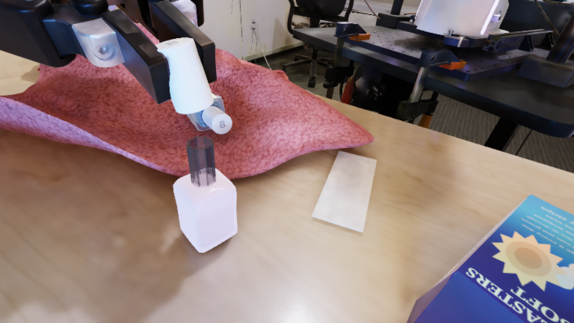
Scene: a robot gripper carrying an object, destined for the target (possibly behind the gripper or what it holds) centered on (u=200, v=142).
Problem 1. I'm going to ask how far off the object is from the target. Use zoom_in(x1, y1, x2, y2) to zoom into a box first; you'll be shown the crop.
zoom_in(120, 50, 280, 210)
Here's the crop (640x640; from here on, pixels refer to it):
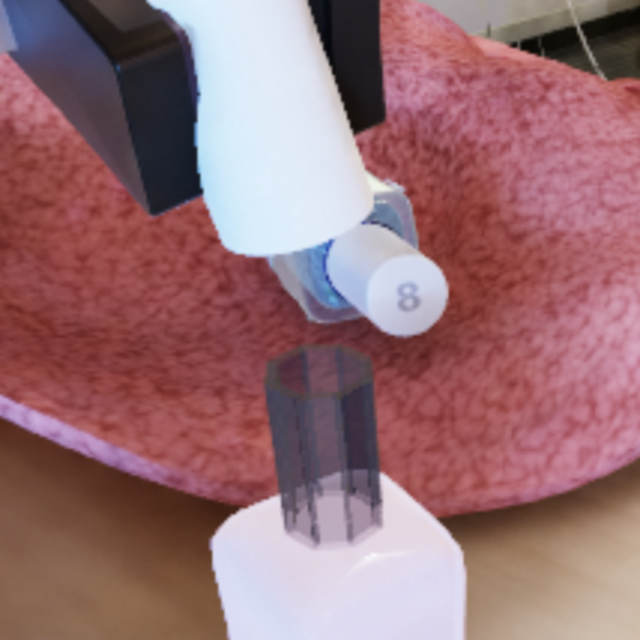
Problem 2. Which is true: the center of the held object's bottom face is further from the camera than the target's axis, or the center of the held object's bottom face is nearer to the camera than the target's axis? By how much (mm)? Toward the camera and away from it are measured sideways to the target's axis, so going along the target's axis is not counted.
further, 2.7 mm
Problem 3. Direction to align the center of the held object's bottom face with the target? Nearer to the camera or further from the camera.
nearer
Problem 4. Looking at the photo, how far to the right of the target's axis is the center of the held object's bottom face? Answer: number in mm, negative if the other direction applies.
-0.4
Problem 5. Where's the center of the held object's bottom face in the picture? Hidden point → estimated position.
(299, 219)
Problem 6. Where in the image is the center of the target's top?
(319, 370)
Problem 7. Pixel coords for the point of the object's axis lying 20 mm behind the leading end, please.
(234, 46)
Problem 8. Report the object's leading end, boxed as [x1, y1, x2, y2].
[222, 186, 374, 256]
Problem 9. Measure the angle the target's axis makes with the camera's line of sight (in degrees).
59 deg
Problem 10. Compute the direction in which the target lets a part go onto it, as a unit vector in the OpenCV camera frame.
[-0.09, 0.82, 0.57]
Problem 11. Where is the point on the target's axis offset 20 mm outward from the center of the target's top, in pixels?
(303, 220)
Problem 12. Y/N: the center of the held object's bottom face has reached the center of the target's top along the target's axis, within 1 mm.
no
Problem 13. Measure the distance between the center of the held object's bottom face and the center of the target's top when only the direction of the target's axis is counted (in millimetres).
18.9 mm
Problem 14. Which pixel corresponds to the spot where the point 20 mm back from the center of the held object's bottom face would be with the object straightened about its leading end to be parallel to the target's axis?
(280, 43)
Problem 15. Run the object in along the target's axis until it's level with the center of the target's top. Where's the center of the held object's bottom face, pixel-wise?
(314, 359)
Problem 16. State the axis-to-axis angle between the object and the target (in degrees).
13 deg
